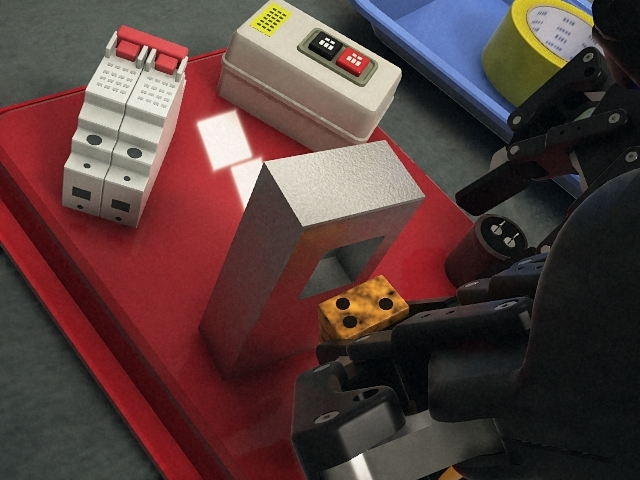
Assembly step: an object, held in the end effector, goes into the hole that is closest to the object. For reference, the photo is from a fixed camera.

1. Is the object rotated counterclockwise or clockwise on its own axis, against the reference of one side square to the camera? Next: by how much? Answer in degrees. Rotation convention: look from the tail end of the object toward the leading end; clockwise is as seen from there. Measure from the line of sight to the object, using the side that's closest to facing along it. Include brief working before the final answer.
Across its leading end, its midline runs from (317, 330) to (379, 300)
Square to the camera, that would run from (320, 337) to (378, 292)
So it's rolled about 22° clockwise
Answer: Clockwise, 22°

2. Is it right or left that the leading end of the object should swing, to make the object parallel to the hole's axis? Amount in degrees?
Right, 6°

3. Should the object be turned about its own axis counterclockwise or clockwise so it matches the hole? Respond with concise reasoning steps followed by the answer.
Across its leading end, its midline runs from (317, 330) to (379, 300)
Matched to the hole, that would run from (318, 324) to (378, 306)
So it's rolled about 15° counterclockwise
Answer: Clockwise

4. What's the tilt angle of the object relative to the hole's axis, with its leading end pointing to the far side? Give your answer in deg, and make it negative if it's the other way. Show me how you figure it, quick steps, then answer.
If it were straight, the object would be seen about 73° from end-on
It's seen about 60° from end-on
Its tail end leans 73 - 60 = 13° to the near side, so its leading end points to the far side
Answer: 13
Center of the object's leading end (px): (349, 315)
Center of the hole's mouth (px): (340, 268)
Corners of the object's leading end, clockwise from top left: (316, 304), (381, 272), (378, 325), (318, 355)
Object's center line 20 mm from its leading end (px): (378, 353)
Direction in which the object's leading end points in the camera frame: [-0.50, -0.63, 0.59]
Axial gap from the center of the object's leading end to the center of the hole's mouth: 17.5 mm
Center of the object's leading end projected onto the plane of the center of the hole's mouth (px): (327, 278)
